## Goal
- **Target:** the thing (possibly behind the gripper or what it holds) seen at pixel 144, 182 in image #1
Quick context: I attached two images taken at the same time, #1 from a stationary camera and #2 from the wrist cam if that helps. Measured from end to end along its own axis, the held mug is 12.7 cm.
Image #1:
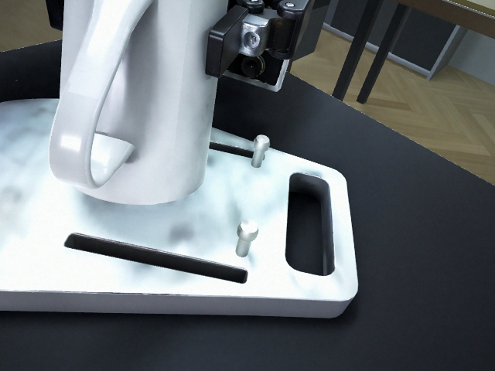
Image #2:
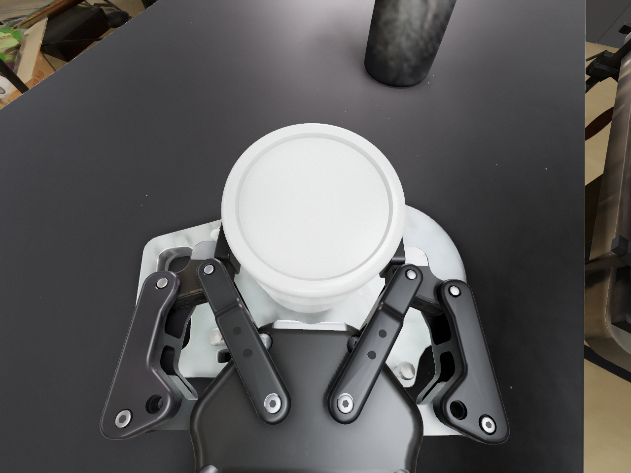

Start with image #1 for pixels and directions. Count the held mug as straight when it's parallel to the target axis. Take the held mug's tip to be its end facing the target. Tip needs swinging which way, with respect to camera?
Away from the camera.

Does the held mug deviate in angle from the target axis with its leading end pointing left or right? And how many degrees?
Left, 5 deg

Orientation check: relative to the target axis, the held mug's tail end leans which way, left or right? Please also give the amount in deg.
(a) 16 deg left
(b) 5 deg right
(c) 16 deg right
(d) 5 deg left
b

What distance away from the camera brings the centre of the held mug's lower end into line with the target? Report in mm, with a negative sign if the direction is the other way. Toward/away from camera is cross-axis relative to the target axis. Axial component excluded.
+6

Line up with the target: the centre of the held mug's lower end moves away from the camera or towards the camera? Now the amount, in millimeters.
Away, 6 mm

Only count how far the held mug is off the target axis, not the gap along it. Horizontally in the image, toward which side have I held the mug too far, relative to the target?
The left.

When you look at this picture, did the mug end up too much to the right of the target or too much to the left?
left
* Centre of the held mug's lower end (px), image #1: (135, 164)
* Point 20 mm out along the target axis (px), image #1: (144, 158)
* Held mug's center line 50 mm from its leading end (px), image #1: (142, 83)
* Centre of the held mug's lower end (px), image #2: (309, 258)
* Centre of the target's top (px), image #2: (306, 276)
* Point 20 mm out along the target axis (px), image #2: (306, 267)
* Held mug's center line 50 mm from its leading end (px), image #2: (310, 245)
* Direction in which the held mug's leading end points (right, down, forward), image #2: [-0.04, 0.24, 0.97]
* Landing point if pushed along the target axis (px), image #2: (309, 267)
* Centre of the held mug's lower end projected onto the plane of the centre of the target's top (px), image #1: (135, 188)
